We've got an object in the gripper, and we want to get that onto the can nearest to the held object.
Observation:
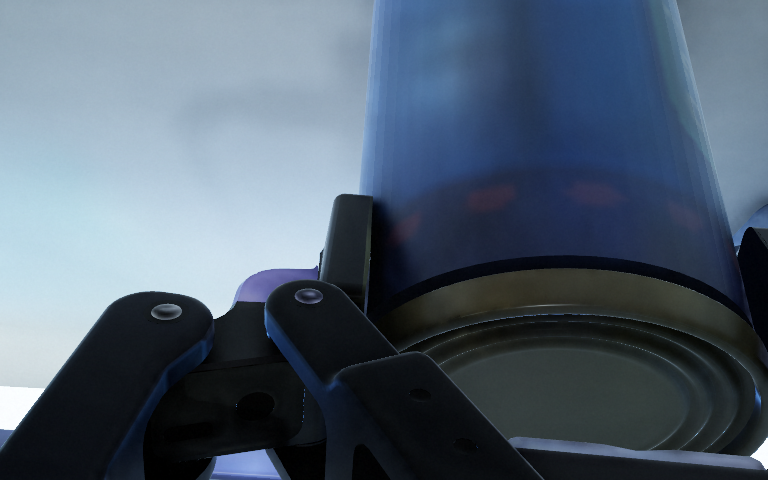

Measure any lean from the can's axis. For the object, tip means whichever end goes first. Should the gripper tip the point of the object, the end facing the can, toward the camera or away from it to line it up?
Toward the camera
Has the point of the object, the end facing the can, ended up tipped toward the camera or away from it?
Away from it
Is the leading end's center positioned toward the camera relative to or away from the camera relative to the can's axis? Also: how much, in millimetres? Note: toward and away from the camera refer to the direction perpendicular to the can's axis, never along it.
0 mm
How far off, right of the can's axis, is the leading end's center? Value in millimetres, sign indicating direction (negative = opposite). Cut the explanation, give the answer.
0
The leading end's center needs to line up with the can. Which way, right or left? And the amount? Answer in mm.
0 mm
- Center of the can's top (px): (544, 371)
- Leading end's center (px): (548, 395)
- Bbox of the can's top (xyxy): [345, 258, 753, 448]
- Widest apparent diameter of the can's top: 408 px
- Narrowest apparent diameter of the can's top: 189 px
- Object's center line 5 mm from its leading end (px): (550, 420)
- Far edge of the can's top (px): (550, 448)
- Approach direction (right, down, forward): [0.04, -0.81, 0.58]
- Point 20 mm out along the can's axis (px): (551, 478)
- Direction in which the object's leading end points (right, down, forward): [0.06, -0.77, 0.64]
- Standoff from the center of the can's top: 5 mm
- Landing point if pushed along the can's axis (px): (546, 371)
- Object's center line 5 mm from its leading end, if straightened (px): (550, 421)
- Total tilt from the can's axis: 4°
